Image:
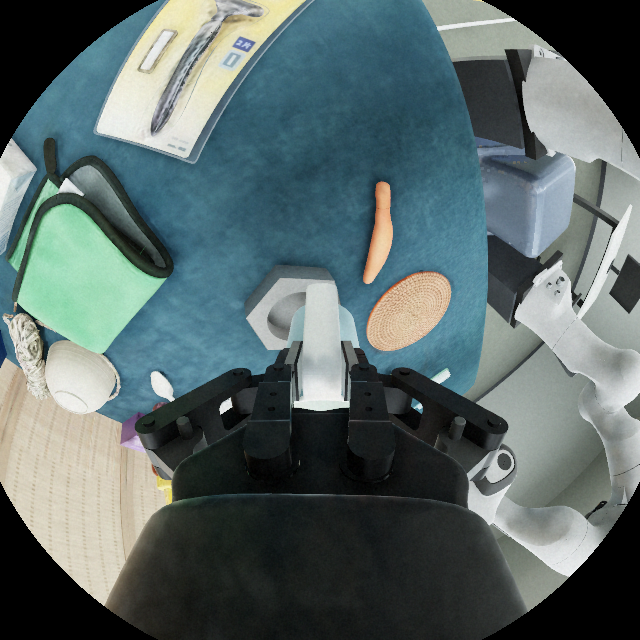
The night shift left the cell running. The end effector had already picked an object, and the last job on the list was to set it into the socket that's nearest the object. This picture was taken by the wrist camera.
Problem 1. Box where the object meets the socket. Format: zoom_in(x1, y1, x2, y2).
zoom_in(210, 260, 400, 450)
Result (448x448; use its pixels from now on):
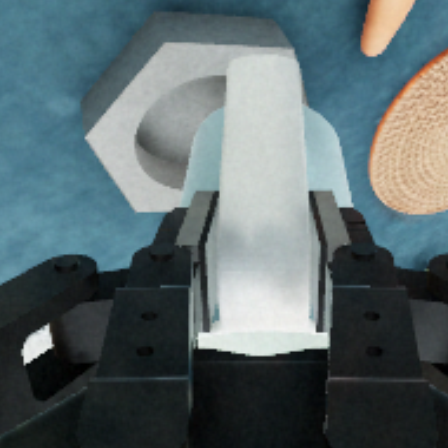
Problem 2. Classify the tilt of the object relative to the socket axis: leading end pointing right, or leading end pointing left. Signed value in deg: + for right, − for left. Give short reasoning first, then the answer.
Leading end at (265, 148)
50 mm back along its center line: (265, 244)
If it were straight, that would be at (306, 233)
The difference has a component of 41.9 px left
At about 2.59 px/mm, that's 41.9 / 2.59 = 16.2 mm
Its rear end leans asin(16.2 / 50) = 19° that way, so its leading end points right
So: 19
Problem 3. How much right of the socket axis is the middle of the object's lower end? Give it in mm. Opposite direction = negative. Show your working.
Leading end at (265, 148), socket at (208, 137)
Gap along the axis ≈ 15.4 mm
Pushed straight in, it lands at (255, 126)
Its miss has a component of 47.4 px right
Scale that way ≈ 2.19 px/mm
Offset = 47.4 / 2.19 = 21.6 mm
So: 21.6
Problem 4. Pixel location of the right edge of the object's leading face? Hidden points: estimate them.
(337, 135)
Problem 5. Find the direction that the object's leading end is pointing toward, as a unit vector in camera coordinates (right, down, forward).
[0.01, -0.73, 0.68]
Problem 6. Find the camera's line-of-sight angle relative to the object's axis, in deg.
48°
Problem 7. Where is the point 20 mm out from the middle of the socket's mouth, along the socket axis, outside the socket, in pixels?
(220, 167)
